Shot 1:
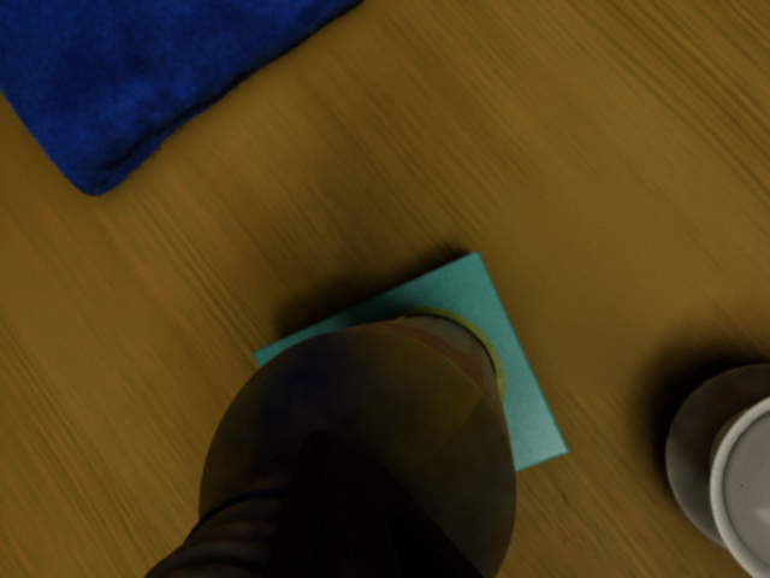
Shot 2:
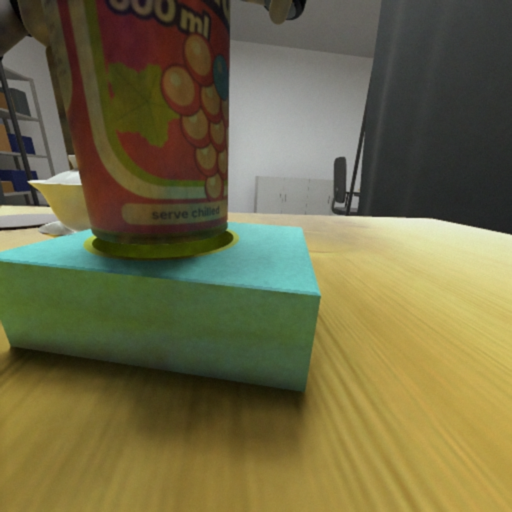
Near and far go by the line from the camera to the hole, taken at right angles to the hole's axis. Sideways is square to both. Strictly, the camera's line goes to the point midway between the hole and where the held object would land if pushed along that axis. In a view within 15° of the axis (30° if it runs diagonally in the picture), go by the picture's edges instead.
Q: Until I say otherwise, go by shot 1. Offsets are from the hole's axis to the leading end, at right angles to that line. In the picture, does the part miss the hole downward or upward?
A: It misses upward in the picture.
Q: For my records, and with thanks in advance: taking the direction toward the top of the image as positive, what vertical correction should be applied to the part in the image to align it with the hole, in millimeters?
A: -1.0 mm
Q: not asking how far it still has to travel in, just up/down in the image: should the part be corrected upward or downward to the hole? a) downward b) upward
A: a
